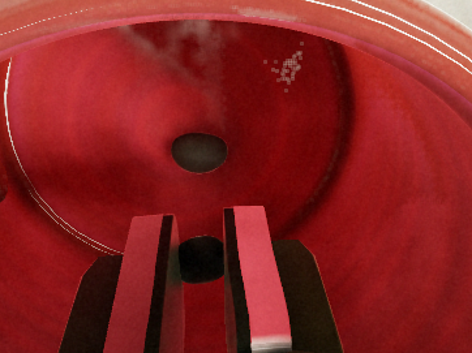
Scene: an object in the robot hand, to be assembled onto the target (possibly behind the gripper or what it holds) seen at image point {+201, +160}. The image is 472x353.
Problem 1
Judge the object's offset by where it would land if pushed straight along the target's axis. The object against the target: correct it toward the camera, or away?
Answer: toward the camera

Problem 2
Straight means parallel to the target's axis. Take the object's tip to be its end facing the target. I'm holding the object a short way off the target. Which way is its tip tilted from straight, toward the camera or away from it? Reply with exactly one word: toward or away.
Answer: toward

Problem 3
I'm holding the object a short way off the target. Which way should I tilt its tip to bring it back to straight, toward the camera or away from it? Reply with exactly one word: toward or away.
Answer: away

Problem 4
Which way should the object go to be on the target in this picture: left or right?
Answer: right

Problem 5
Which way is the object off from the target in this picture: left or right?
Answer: left

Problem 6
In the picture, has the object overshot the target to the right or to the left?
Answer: It has overshot to the left.
